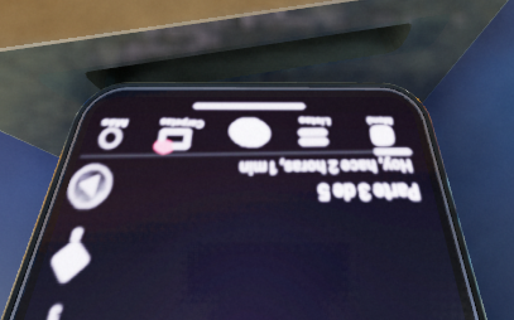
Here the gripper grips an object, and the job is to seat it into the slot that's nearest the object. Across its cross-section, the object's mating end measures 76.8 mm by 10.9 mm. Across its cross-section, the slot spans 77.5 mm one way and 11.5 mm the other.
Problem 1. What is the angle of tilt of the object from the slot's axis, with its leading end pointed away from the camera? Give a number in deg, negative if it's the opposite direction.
-1
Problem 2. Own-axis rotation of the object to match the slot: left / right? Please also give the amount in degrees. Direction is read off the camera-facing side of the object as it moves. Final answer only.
left, 3°
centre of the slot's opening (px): (256, 60)
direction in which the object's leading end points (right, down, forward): [-0.01, -0.87, 0.50]
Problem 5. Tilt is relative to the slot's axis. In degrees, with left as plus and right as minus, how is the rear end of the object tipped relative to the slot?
+9°
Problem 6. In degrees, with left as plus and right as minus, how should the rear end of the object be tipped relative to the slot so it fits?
-9°
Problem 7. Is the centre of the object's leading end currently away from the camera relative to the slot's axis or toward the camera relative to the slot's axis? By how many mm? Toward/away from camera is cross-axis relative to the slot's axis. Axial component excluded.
away, 2.1 mm
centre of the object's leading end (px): (258, 89)
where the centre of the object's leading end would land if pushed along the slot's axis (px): (254, 66)
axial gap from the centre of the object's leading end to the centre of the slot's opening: 7.0 mm
